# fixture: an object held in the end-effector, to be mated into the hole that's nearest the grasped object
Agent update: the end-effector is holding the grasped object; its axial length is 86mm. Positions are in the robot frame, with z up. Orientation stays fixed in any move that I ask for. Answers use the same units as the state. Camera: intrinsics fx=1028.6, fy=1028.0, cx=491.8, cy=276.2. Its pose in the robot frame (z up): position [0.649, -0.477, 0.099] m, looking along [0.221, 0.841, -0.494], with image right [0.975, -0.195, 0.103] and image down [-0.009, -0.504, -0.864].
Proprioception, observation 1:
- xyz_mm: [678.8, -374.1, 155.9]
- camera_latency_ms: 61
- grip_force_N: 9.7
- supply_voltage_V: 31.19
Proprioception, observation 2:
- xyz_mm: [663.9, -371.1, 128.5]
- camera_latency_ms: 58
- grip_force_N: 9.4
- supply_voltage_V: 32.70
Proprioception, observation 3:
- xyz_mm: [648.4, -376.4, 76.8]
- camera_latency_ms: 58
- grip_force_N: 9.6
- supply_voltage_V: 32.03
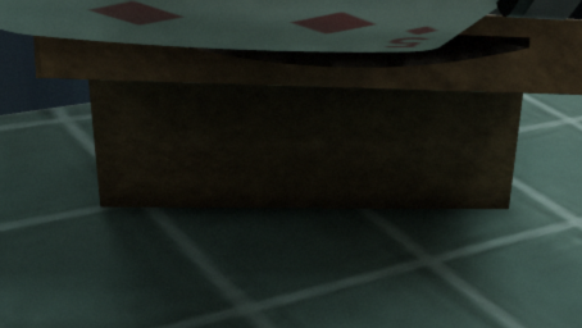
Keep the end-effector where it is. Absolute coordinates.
[648.4, -376.4, 76.8]

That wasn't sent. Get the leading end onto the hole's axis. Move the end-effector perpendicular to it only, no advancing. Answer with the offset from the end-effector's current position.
[15.2, -0.2, -0.5]

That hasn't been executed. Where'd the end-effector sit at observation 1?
[678.8, -374.1, 155.9]
